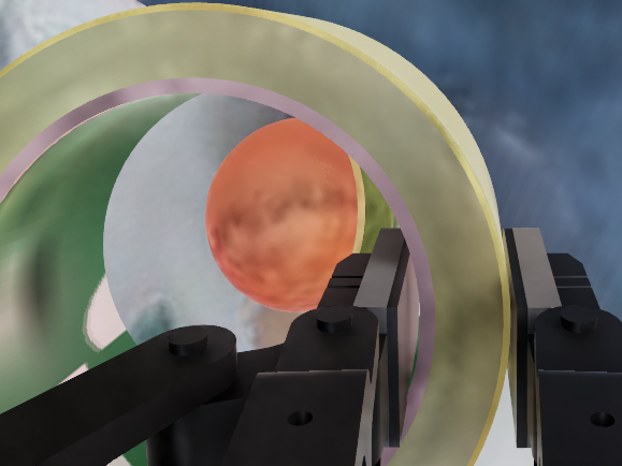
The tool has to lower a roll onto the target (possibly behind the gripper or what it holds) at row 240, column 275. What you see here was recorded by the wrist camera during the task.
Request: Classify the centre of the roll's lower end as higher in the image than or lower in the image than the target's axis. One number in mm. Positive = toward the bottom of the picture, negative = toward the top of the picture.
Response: -0.1

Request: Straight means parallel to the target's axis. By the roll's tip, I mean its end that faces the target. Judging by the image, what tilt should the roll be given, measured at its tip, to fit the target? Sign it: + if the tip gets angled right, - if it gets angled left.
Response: 3°

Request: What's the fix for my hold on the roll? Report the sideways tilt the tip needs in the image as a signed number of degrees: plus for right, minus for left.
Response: 3°

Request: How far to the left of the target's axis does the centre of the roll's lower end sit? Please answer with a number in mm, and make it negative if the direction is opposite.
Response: +0.2
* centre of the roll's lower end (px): x=268, y=246
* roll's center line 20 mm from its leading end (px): x=242, y=271
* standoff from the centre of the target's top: 4.3 mm
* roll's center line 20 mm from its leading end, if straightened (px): x=236, y=277
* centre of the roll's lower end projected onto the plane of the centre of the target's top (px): x=274, y=240
